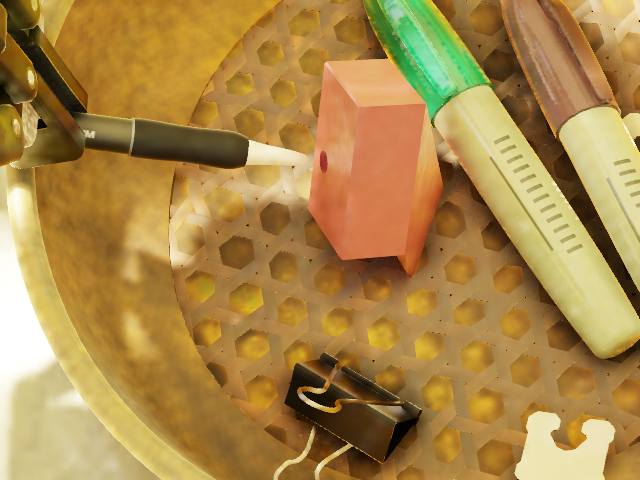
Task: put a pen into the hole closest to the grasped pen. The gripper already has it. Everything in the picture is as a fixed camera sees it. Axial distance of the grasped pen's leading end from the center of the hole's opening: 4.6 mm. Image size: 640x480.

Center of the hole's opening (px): x=323, y=161
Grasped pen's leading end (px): x=305, y=160
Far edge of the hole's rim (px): x=319, y=162
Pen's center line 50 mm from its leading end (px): x=130, y=137
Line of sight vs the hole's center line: 71°
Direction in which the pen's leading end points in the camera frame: [0.97, 0.12, 0.22]
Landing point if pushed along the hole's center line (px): x=321, y=159
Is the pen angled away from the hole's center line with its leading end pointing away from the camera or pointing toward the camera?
Toward
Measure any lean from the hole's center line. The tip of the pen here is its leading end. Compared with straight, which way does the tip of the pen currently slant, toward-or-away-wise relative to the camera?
Toward the camera
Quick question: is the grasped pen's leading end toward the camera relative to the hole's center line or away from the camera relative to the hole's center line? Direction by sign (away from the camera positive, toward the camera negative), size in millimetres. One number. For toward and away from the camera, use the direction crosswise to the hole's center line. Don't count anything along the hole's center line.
2
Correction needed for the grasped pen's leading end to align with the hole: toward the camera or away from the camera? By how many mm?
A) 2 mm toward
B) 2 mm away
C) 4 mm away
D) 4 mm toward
A
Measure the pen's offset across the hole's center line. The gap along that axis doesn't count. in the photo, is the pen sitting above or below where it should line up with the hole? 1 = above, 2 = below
1
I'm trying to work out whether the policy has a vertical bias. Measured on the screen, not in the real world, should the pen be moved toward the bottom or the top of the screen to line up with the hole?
Bottom
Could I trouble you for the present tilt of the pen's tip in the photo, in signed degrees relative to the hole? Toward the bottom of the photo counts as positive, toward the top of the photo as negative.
+11°
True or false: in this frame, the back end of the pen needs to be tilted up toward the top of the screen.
False
